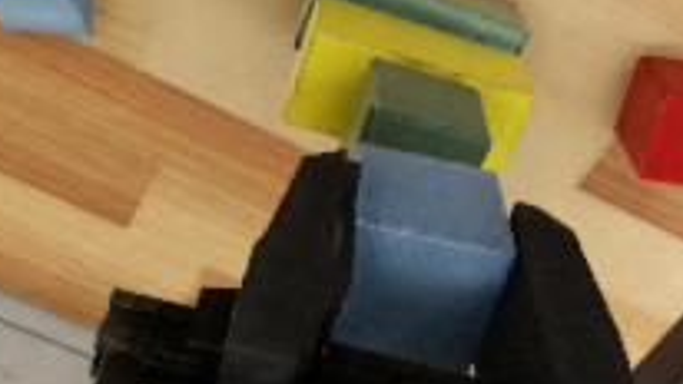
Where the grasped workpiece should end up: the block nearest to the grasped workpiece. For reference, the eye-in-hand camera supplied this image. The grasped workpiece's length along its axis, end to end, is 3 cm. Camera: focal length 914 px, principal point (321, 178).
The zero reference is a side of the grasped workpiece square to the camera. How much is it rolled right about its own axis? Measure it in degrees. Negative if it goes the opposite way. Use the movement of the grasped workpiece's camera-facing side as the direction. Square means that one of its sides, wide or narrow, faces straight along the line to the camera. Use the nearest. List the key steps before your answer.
Across its leading end, its midline runs from (340, 200) to (478, 229)
Square to the camera, that would run from (339, 218) to (481, 211)
So it's rolled about 18° right
Answer: 18
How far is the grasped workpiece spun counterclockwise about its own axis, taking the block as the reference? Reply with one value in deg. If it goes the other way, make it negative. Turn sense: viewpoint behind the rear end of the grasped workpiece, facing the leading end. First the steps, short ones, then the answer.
Across its leading end, its midline runs from (340, 200) to (478, 229)
Matched to the block, that would run from (342, 194) to (475, 234)
So it's rolled about 5° counterclockwise
Answer: 5
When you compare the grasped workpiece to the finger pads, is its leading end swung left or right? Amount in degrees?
0 degrees
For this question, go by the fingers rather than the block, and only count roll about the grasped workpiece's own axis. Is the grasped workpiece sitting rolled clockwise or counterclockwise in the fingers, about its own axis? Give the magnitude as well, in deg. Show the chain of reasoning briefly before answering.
Across its leading end, its midline runs from (340, 200) to (478, 229)
Square in the fingers, that would run from (341, 197) to (477, 232)
So it's rolled about 2° counterclockwise
Answer: counterclockwise, 2 degrees
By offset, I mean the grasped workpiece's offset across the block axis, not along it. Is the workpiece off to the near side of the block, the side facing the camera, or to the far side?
near
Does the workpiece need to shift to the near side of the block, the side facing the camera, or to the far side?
far
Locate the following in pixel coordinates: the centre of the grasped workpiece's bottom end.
(409, 215)
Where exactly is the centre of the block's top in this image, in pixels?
(411, 177)
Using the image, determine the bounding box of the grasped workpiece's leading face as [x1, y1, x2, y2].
[325, 139, 499, 285]
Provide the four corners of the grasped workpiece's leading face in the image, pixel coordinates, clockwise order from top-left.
(356, 139), (499, 170), (458, 285), (325, 256)
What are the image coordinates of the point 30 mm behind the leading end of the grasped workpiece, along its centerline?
(414, 301)
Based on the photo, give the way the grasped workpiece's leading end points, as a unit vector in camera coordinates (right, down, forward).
[0.06, -0.48, 0.88]
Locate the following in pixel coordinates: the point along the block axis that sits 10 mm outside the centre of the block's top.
(412, 199)
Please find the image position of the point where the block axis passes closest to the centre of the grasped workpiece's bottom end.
(415, 231)
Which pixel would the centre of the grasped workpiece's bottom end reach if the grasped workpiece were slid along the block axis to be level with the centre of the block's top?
(406, 161)
